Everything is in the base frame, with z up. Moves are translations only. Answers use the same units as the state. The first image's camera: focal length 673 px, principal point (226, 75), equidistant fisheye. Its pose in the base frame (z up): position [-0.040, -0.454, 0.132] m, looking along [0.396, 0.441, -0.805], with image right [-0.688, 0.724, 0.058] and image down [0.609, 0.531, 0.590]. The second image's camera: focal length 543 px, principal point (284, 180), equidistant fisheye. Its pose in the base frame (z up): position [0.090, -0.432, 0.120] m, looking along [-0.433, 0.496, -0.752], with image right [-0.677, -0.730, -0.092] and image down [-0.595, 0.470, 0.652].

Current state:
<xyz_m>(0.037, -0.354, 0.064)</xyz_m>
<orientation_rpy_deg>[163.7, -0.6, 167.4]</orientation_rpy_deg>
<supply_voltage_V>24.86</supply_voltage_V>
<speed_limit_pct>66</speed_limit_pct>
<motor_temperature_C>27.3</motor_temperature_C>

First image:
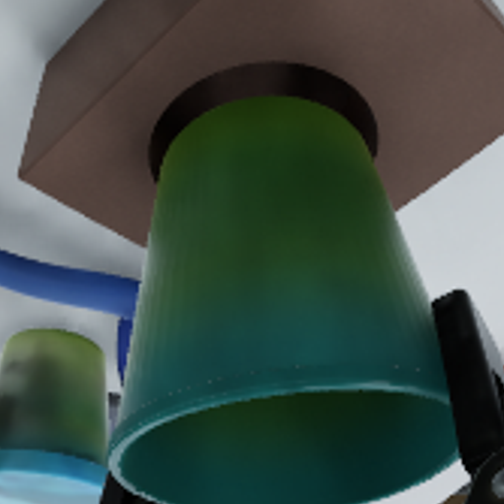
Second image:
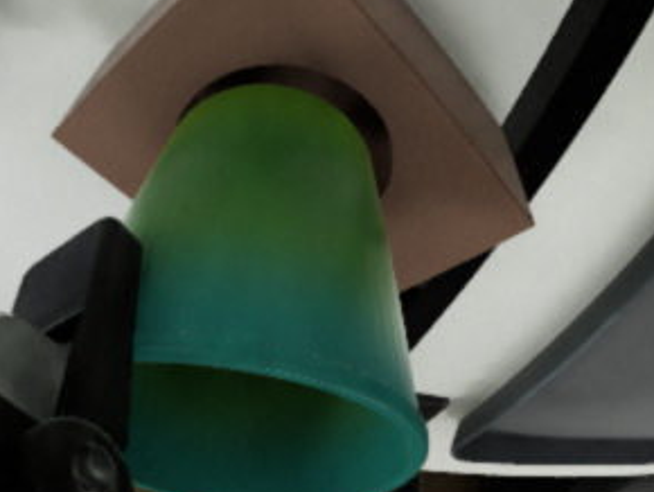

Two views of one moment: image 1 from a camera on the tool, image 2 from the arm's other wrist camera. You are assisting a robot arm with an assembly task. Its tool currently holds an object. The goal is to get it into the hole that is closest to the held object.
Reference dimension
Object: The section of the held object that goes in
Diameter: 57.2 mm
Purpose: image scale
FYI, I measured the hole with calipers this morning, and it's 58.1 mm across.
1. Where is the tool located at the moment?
(0.037, -0.354, 0.064)
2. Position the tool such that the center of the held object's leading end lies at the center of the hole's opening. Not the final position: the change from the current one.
(-0.002, -0.002, -0.003)
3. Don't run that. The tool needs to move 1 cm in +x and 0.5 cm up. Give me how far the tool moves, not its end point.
(0.010, 0.000, 0.005)
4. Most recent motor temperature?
27.3 C
